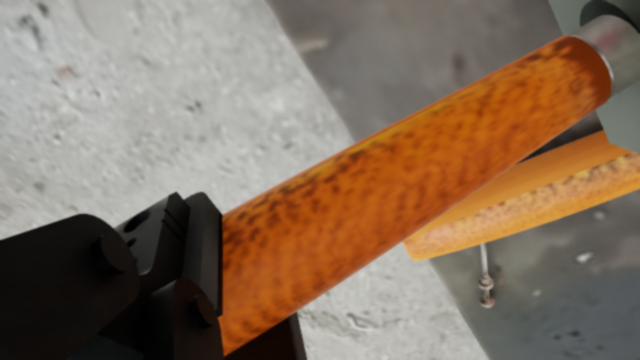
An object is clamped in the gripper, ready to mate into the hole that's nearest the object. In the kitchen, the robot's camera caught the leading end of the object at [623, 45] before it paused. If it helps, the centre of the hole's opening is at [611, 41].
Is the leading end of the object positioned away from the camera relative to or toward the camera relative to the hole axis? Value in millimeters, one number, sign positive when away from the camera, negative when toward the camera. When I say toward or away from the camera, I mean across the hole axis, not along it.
-13.2

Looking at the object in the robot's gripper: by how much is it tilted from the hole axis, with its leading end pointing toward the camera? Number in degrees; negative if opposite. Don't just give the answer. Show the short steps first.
If it were straight, the object would be seen about 62° from end-on
It's seen about 57° from end-on
Its tail end leans 62 - 57 = 5° toward the camera, so its leading end points away from the camera
=> -5

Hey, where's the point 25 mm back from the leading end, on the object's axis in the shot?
[528, 102]

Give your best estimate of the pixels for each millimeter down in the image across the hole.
3.9

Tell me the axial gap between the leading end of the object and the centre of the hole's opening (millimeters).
5.4 mm

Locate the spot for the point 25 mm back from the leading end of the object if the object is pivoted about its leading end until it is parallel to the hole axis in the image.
[525, 104]

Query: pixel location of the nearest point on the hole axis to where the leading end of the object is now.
[592, 53]

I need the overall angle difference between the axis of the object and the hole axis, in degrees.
5°
